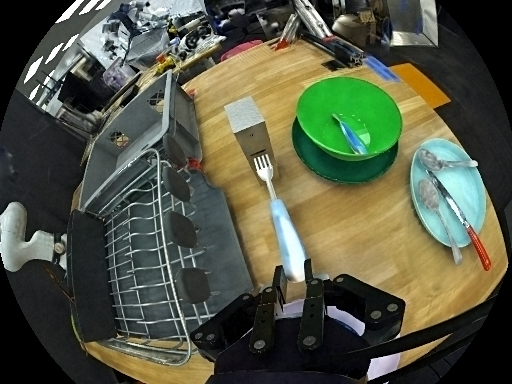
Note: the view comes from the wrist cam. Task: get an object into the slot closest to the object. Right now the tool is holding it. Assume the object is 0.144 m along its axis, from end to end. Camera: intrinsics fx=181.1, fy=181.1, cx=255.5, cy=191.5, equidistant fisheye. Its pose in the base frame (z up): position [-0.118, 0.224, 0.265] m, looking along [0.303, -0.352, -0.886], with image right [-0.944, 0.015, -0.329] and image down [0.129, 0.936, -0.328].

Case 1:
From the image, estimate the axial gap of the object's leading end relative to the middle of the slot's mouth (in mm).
8.5 mm
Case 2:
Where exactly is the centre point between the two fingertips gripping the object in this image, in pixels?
[296, 271]
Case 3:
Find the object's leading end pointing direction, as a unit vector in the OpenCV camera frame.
[-0.26, -0.90, 0.34]
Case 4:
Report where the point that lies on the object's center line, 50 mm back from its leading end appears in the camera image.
[273, 195]
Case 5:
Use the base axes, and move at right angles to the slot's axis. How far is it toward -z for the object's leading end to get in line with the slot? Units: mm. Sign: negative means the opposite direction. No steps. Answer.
+3.3
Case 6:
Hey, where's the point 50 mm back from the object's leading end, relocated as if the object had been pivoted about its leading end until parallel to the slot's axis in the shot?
[275, 192]
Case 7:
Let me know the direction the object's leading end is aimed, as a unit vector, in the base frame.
[0.24, -0.97, 0.08]
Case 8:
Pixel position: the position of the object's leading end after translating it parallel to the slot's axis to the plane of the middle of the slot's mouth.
[258, 150]
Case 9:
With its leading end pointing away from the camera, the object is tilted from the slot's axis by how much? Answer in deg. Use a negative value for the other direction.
-5
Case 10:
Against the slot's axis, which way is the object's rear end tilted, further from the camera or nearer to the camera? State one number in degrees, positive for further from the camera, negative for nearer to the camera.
+5
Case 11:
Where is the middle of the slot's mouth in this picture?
[258, 152]
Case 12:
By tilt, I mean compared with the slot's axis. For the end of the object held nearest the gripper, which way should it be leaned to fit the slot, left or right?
right
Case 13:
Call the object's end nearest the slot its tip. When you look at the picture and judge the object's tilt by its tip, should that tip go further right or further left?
The tip should go further left.
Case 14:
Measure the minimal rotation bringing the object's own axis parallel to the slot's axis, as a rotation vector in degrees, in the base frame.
[4, 1, 4]
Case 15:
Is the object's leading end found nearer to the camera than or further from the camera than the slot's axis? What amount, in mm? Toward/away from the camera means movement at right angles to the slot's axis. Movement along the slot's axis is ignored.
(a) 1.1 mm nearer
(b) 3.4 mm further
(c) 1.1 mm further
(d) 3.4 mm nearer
d
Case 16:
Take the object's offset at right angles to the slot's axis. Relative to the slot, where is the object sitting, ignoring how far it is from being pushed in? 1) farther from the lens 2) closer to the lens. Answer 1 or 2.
2
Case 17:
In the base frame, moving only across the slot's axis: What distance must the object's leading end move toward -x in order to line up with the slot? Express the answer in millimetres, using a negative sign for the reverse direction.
-0.9
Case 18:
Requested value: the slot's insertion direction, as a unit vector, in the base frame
[0.31, -0.95, 0.00]
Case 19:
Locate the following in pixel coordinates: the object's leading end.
[260, 156]
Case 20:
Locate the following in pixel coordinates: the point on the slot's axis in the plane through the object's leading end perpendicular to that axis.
[260, 158]
